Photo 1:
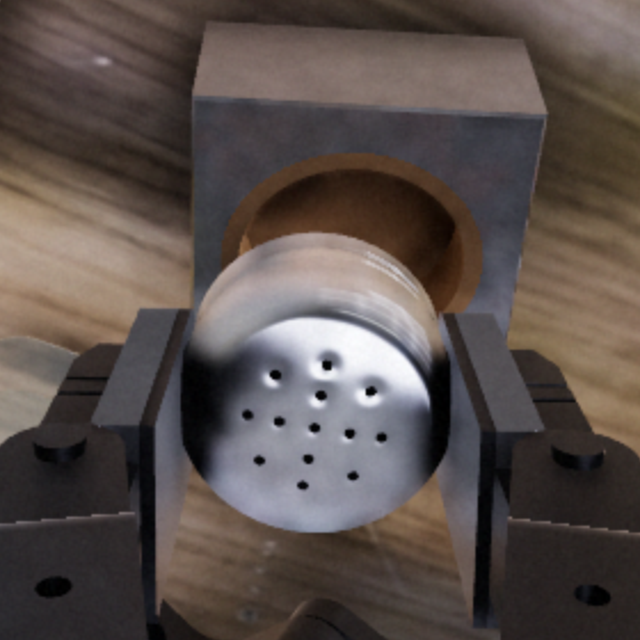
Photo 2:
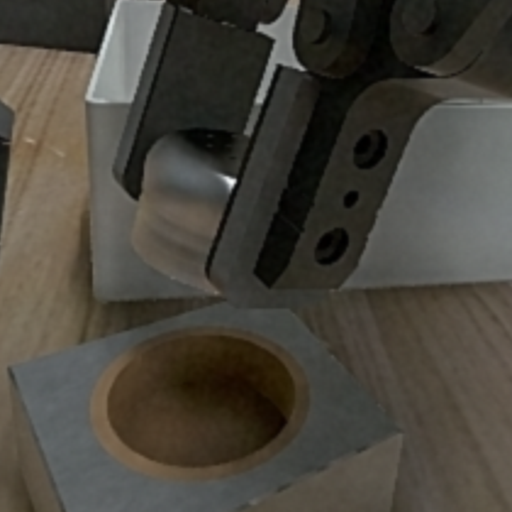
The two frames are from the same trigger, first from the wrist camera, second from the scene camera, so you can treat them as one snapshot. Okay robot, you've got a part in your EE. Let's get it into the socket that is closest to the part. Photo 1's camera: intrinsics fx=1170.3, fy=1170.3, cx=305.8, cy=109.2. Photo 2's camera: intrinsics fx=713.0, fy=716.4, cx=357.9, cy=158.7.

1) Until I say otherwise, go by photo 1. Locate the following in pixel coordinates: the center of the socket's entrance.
(351, 263)

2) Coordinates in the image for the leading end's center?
(316, 348)

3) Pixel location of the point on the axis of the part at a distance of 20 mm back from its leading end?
(314, 425)

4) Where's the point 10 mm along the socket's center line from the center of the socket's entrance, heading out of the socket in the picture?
(352, 304)

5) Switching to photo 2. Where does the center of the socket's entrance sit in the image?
(203, 393)

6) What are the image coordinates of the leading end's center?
(221, 252)

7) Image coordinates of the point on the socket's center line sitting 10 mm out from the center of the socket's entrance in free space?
(204, 351)

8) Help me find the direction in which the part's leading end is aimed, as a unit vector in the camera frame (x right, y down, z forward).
[-0.29, 0.93, 0.23]

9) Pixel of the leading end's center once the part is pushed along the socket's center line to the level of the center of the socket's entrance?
(218, 366)

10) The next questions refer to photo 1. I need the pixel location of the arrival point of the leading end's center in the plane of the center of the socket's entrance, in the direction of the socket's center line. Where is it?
(317, 231)

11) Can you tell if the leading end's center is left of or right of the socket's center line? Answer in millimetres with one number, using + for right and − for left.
-5

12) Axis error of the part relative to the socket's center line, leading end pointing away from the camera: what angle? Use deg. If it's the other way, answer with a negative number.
15

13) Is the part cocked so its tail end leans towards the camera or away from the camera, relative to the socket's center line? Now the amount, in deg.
towards, 15 degrees

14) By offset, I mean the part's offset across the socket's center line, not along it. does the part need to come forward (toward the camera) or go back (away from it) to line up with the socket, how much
back, 6 mm

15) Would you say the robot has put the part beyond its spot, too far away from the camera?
No

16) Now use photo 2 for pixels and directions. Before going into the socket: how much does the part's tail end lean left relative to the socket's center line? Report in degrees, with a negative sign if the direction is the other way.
-13
